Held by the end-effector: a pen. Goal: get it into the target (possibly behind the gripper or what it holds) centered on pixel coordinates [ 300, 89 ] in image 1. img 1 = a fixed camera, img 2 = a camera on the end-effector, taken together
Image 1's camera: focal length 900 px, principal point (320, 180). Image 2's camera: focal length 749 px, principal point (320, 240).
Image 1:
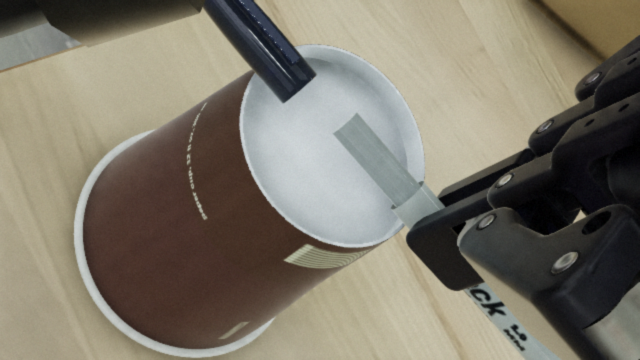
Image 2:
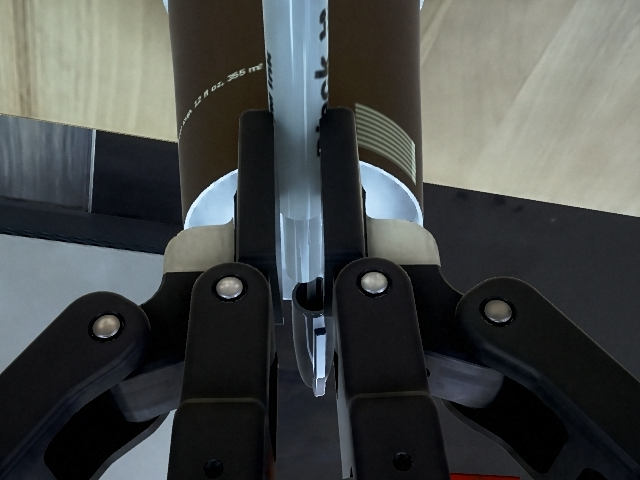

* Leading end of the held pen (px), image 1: (344, 122)
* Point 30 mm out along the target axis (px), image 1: (371, 172)
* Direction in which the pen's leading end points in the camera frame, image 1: [-0.66, -0.75, -0.12]
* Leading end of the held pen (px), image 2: (303, 268)
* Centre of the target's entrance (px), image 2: (314, 294)
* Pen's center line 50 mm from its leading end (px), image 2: (299, 123)
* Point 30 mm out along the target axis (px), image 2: (314, 225)
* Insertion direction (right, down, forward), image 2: [-0.01, 0.60, 0.80]
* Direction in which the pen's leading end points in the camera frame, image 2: [0.00, 0.60, 0.80]
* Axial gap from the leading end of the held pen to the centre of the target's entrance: 14.7 mm
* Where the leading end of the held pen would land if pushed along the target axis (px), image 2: (303, 299)
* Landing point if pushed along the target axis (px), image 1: (309, 81)

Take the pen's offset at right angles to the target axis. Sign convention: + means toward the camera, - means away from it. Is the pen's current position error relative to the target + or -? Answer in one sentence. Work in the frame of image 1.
The error is -.

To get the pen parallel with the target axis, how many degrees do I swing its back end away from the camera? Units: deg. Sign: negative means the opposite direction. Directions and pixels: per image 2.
0.3

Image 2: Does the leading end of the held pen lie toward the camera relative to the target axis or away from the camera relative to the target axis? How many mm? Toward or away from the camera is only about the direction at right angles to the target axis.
Toward, 1.6 mm
